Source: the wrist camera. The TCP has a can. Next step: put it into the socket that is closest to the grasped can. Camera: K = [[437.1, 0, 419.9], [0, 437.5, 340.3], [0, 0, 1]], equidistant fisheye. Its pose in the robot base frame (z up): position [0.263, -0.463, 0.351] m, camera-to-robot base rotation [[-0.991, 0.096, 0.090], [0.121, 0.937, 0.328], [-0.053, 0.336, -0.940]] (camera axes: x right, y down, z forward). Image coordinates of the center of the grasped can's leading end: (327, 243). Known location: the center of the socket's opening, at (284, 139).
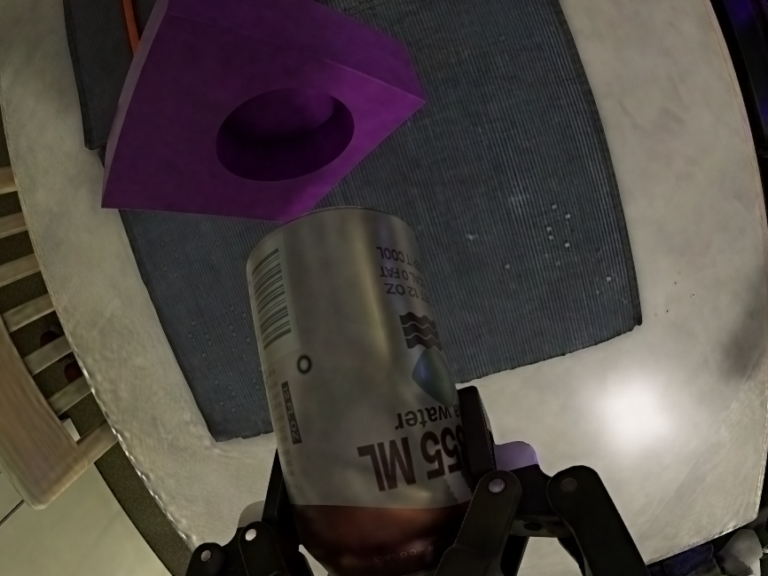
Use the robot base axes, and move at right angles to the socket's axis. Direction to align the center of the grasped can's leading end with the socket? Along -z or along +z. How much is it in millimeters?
-z, 12.5 mm
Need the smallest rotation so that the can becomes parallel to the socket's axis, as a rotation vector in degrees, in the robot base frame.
[-4, 0, -1]
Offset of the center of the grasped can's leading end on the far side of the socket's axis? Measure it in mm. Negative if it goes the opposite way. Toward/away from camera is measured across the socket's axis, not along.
-18.9
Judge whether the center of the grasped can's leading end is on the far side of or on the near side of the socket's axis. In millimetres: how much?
Near side, 18.9 mm
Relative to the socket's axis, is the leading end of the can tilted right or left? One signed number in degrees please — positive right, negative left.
1
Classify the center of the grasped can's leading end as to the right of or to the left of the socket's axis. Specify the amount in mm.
Right, 10.4 mm
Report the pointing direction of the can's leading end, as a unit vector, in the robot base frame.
[0.19, -0.83, -0.53]
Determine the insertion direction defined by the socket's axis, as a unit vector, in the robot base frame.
[0.18, -0.86, -0.47]
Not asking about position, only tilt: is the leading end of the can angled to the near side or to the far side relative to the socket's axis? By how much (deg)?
Far side, 4°
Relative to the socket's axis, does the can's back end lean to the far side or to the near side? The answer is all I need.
Near side
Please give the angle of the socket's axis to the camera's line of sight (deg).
50°
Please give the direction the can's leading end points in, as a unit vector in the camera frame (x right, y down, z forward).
[-0.26, -0.93, 0.24]
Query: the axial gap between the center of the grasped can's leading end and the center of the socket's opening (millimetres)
72.1 mm
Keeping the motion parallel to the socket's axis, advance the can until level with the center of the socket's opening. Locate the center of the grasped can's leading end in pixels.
(301, 110)
